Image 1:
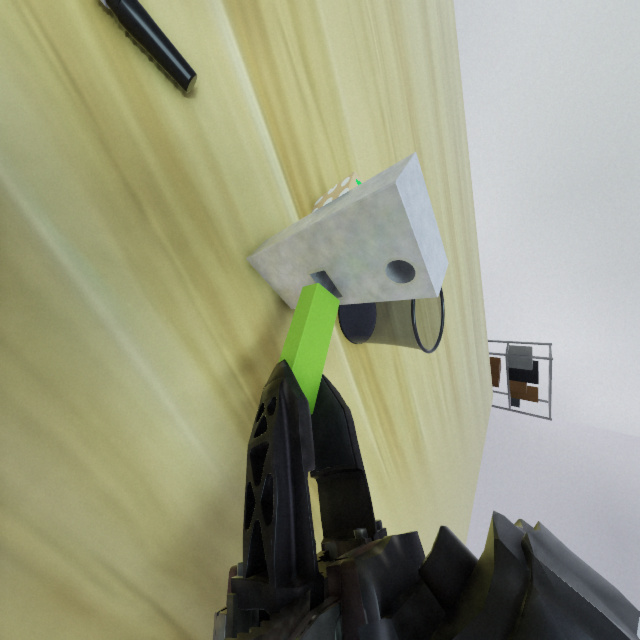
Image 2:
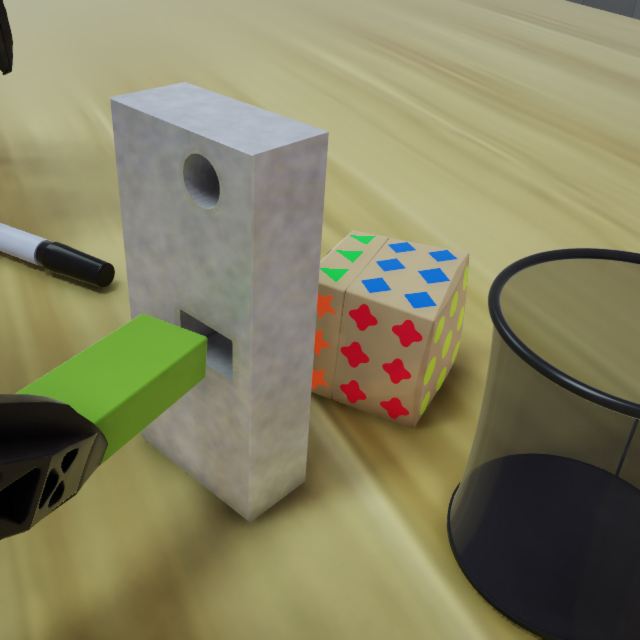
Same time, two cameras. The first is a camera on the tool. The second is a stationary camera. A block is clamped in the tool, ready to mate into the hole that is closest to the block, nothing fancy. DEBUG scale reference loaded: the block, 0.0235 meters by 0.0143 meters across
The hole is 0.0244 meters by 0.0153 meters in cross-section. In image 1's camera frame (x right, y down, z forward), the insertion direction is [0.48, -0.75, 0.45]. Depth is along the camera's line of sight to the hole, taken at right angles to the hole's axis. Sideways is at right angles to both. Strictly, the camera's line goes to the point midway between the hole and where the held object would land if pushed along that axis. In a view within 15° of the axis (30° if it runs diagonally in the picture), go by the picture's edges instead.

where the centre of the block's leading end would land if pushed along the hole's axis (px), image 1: (329, 282)
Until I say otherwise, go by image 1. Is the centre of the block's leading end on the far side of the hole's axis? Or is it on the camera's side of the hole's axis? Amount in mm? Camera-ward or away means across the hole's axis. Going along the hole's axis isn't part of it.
camera's side, 5 mm
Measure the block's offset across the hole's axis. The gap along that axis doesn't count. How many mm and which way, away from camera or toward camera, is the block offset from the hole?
5 mm toward the camera.
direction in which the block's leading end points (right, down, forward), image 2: [0.42, -0.40, 0.81]
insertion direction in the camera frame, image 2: [0.67, -0.37, 0.65]
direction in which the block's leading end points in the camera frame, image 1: [0.24, -0.91, 0.35]
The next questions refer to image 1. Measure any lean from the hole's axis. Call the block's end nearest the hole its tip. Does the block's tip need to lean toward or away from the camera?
It needs to lean away from the camera.
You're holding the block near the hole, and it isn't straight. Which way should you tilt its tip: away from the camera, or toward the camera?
away
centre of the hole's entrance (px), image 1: (326, 285)
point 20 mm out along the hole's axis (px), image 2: (153, 371)
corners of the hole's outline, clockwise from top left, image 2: (179, 308), (232, 341), (232, 381), (181, 348)
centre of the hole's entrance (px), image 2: (205, 345)
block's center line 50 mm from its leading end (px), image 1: (301, 367)
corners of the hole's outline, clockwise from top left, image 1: (309, 274), (324, 270), (343, 297), (327, 298)
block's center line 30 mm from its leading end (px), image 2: (108, 392)
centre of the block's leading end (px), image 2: (174, 344)
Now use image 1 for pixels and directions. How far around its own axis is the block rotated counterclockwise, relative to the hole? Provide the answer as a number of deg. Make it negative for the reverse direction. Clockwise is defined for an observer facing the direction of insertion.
-1
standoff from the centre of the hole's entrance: 11 mm
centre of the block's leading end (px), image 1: (321, 293)
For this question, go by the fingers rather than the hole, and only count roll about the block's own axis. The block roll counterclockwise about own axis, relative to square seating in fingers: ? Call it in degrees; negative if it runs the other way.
-1
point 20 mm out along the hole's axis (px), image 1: (312, 306)
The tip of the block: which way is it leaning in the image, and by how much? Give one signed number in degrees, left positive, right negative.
17°
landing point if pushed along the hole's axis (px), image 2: (201, 331)
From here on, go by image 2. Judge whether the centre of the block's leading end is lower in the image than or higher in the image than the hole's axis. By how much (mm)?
higher, 4 mm
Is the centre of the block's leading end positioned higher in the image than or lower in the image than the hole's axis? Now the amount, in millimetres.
higher, 4 mm
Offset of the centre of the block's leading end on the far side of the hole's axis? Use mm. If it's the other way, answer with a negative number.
-1
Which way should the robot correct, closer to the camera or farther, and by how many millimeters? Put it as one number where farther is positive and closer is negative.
+1 mm
